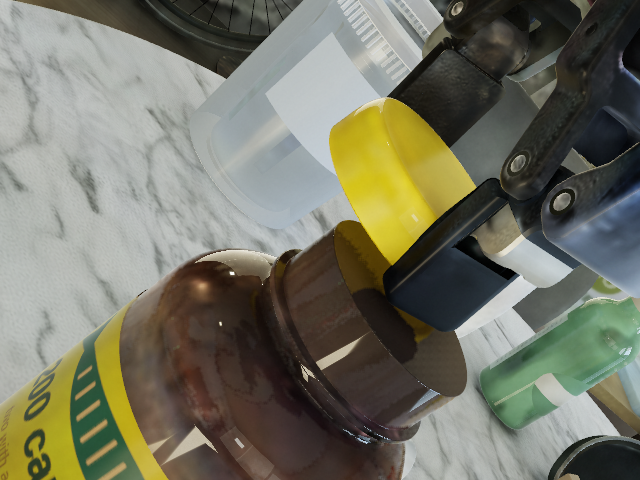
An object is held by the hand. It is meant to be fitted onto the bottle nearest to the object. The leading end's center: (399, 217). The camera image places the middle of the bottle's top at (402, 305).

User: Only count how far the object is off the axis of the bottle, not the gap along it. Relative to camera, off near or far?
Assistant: Far

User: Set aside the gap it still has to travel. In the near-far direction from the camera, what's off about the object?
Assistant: It's too far from the camera.

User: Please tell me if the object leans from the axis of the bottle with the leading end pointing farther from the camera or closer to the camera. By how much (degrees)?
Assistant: closer, 0.7 deg

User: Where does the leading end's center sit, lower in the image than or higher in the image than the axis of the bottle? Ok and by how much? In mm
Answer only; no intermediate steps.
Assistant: higher, 17.7 mm

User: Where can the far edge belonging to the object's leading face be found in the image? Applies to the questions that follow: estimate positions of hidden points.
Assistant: (425, 202)

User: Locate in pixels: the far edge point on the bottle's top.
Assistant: (427, 283)

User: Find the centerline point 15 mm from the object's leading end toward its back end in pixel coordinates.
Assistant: (448, 184)

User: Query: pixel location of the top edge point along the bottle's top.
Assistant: (341, 219)

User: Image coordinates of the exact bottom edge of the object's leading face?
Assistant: (462, 311)

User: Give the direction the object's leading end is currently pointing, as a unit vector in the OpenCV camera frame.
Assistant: [-0.77, 0.53, 0.36]

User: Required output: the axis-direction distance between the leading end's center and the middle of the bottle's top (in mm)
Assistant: 5.9 mm

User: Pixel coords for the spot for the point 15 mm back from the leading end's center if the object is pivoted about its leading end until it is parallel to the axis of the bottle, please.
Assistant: (446, 182)

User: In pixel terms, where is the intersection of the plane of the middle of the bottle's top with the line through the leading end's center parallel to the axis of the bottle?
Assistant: (381, 230)
